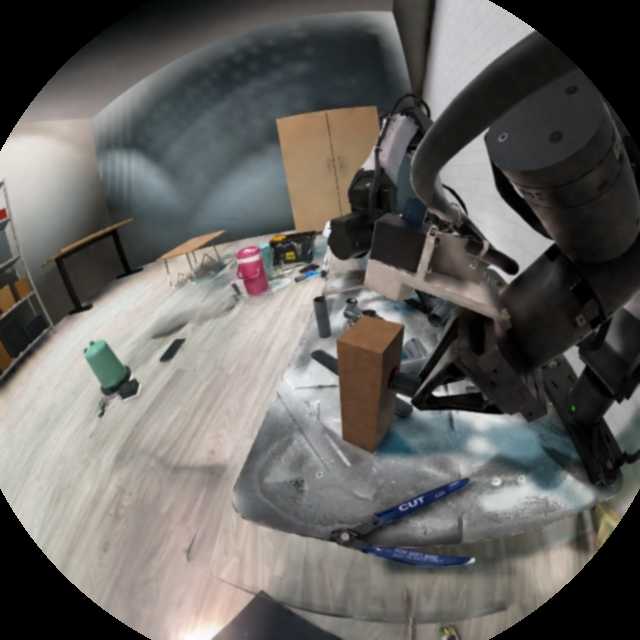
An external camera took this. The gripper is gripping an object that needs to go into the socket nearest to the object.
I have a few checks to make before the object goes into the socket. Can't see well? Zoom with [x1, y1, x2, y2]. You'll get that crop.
[360, 330, 460, 430]
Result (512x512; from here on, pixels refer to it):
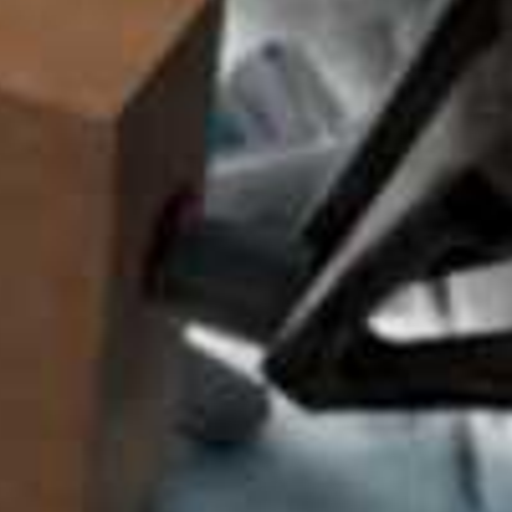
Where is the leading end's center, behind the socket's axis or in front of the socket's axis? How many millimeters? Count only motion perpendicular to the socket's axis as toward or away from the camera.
Unclear from this view: probably between 8.0 mm in front and 7.0 mm behind. A closer look or another angle would help.
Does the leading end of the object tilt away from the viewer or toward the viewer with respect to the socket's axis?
Toward
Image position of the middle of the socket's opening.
x=167, y=239
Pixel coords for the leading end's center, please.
x=168, y=260
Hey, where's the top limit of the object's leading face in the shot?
x=185, y=206
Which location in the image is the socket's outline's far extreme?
x=182, y=244
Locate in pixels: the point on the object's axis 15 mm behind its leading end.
x=250, y=285
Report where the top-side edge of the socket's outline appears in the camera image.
x=189, y=176
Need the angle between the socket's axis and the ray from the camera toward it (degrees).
76
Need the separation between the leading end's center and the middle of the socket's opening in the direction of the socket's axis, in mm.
0.7
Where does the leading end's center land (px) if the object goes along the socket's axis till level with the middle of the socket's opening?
x=164, y=258
